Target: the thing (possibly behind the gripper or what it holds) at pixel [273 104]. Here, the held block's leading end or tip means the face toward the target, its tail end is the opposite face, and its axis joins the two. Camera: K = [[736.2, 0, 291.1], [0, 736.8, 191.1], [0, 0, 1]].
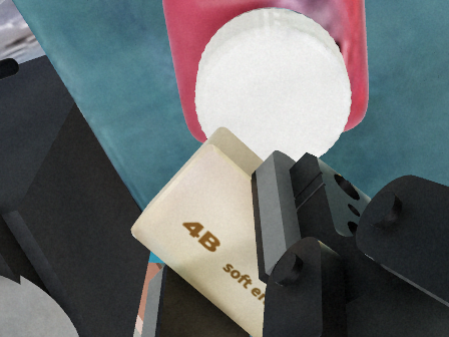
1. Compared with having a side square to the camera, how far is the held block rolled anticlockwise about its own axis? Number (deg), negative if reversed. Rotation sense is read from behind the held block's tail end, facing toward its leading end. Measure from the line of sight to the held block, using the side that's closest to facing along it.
-25
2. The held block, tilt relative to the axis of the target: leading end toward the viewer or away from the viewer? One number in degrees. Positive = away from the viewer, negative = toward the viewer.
+8
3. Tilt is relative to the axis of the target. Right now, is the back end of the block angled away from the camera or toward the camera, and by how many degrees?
Toward the camera, 8 degrees
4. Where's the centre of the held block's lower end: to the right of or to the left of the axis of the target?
Left
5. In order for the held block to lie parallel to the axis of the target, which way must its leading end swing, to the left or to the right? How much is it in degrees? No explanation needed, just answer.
9 degrees left
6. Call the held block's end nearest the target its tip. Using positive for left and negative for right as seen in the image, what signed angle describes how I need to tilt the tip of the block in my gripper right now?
9°
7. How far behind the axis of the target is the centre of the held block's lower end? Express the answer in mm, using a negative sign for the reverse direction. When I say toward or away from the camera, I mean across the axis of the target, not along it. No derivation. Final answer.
+15
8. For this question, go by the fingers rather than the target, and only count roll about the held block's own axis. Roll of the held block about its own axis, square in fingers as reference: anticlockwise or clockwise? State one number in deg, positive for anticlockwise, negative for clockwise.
-1
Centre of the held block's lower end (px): [257, 233]
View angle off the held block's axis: 27 degrees
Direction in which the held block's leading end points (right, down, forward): [0.10, -0.37, 0.92]
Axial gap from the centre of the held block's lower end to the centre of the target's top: 37 mm
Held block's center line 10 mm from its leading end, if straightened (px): [257, 259]
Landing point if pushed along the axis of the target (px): [255, 157]
